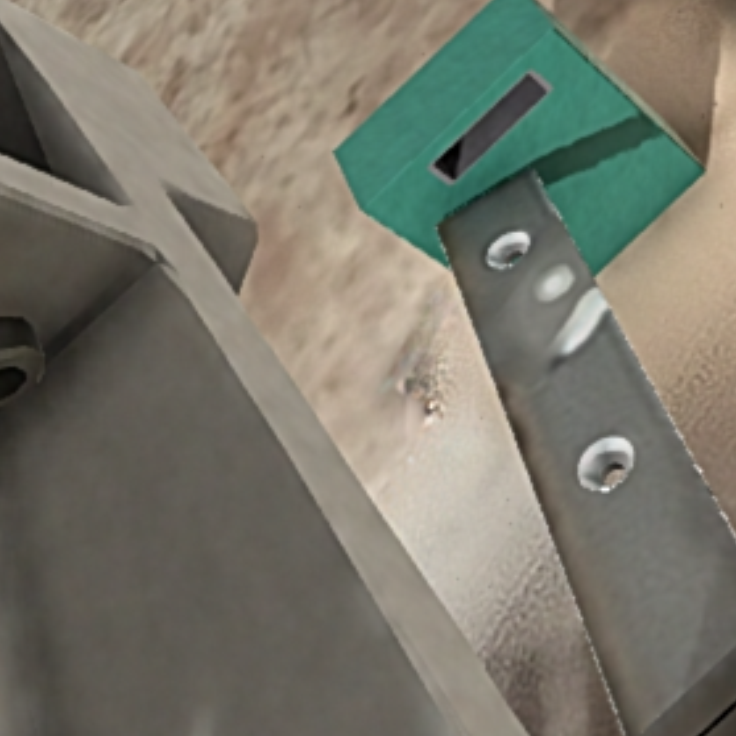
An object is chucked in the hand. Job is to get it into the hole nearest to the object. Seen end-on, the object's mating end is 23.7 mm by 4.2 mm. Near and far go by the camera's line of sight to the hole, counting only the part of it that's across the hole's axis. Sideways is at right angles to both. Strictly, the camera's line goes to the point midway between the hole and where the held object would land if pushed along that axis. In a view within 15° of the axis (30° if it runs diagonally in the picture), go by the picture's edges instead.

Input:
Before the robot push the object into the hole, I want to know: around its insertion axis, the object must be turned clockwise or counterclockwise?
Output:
Counterclockwise

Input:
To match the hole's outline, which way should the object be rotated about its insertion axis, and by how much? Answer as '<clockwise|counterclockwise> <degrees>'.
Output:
counterclockwise 15

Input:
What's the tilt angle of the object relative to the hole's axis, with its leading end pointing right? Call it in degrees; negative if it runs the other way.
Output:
3

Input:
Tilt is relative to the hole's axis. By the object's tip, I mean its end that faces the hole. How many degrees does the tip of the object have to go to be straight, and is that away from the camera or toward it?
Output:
13°, toward the camera

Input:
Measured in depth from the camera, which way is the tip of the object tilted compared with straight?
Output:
Away from the camera

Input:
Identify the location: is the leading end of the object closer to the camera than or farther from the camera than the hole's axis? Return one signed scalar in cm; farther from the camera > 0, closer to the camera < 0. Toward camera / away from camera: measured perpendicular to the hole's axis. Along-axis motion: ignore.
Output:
1.50

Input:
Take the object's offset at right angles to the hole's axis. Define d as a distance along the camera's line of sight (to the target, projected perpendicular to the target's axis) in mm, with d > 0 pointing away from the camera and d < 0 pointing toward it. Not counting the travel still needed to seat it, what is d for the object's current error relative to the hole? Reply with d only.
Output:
15.0

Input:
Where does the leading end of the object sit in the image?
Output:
[487, 202]

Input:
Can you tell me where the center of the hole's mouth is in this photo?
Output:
[490, 127]

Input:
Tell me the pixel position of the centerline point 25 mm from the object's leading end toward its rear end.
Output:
[517, 268]

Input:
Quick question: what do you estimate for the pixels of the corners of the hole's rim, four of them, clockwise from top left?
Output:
[431, 164], [528, 73], [548, 91], [454, 181]

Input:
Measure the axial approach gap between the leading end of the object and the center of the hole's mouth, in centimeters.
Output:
0.26

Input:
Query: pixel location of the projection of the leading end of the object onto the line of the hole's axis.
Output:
[495, 135]

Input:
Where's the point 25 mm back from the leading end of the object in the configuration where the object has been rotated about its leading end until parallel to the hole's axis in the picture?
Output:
[536, 283]

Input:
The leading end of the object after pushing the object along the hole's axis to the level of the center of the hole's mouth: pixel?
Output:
[482, 194]
